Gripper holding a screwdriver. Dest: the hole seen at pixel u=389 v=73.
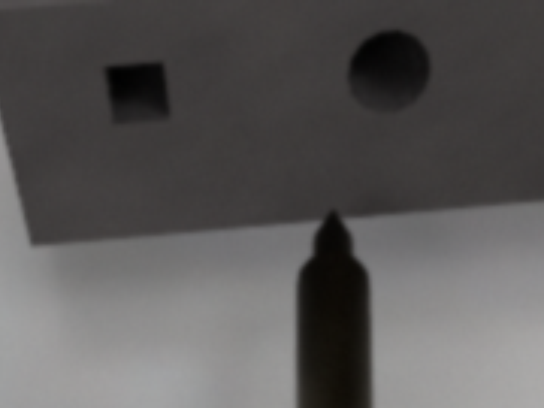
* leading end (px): (332, 208)
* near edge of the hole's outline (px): (381, 31)
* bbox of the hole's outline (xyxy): [347, 31, 430, 112]
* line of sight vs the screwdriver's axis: 34.3°
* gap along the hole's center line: 11 mm
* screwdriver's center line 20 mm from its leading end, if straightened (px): (352, 314)
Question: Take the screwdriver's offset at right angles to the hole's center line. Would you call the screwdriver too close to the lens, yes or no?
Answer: No
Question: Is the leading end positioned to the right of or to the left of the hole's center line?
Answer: left
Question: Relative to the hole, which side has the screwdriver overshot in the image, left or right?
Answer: Left
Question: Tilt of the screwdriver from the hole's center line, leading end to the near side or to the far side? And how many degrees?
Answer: 3.1° to the far side
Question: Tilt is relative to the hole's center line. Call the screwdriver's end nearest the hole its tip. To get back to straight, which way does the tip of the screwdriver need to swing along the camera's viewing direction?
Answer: Toward the camera
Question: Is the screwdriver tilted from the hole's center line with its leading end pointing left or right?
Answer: right
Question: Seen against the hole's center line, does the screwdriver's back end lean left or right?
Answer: left
